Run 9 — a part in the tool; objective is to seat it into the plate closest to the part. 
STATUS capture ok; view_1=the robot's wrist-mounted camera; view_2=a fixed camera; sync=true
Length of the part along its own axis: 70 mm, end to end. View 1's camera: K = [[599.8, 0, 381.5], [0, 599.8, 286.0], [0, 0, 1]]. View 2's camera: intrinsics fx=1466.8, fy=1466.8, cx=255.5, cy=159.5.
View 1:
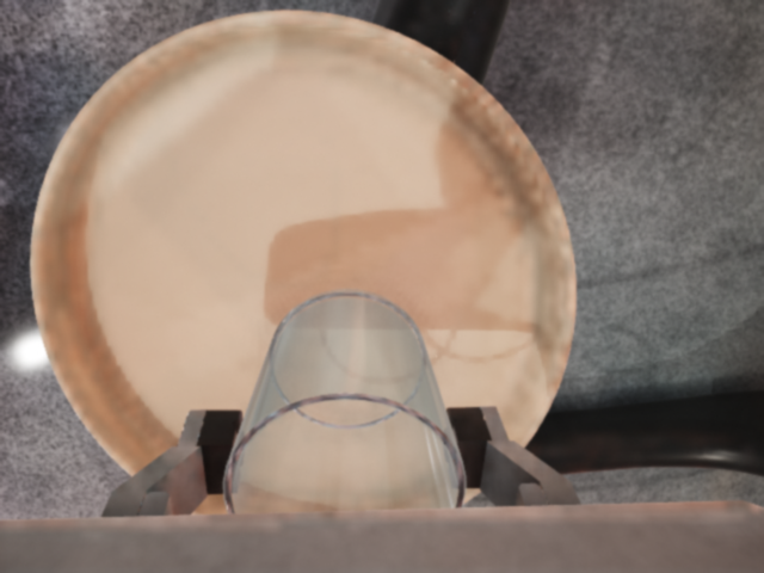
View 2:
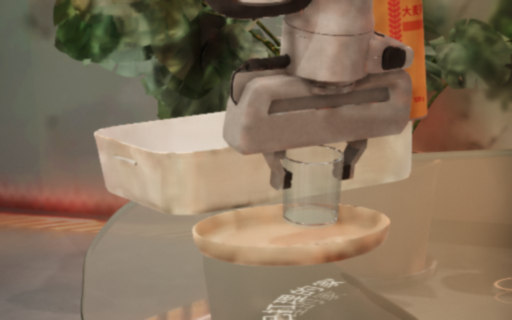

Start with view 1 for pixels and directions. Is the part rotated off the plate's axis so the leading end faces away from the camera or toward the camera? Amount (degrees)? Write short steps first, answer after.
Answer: Leading end at (348, 357)
50 mm back along its center line: (346, 445)
If it were straight, that would be at (347, 419)
The difference has a component of 27.1 px away from the camera
At about 3.23 px/mm, that's 27.1 / 3.23 = 8.4 mm
Its tail end leans asin(8.4 / 50) = 10° that way, so its leading end points toward the camera
Answer: toward, 10 degrees
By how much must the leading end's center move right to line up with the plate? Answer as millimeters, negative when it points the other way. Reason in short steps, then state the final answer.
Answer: Leading end at (348, 357), plate at (310, 308)
Gap along the axis ≈ 5.1 mm
Pushed straight in, it lands at (348, 352)
Its miss has a component of 42.2 px right
Scale that way ≈ 2.74 px/mm
Offset = 42.2 / 2.74 = 15.4 mm
Answer: -15.4
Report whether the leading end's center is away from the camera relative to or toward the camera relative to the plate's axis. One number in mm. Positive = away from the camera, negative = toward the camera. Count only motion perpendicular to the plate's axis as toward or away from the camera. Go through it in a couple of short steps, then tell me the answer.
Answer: View 1: leading end at (348, 357), plate at (310, 308)
View 2: leading end at (310, 219), plate at (290, 224)
Let g be the gap along the axis, d the offset away from view 1's camera, and s the offset to the right in view 1
s ≈ 15.4 mm
In view 1 it looks 13.9 mm out along the axis: 0.28 g + 0.95 d - 0.12 s = 13.9
In view 2 it looks 3.4 mm out along the axis: 0.97 g - 0.2 d + 0.1 s = 3.4
Solving: g = 5.0 mm, d = 15.1 mm
Answer: +15.1
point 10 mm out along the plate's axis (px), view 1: (308, 316)
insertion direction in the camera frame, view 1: [-0.05, -0.24, 0.97]
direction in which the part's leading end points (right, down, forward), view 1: [-0.04, -0.40, 0.92]
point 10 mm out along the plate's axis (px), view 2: (289, 214)
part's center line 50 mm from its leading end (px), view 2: (312, 173)
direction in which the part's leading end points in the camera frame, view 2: [-0.03, 0.95, 0.32]
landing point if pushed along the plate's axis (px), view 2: (310, 224)
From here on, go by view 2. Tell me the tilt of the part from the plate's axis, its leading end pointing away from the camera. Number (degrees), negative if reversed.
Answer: +8
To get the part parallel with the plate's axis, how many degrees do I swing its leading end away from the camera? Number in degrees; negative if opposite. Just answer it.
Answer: -8
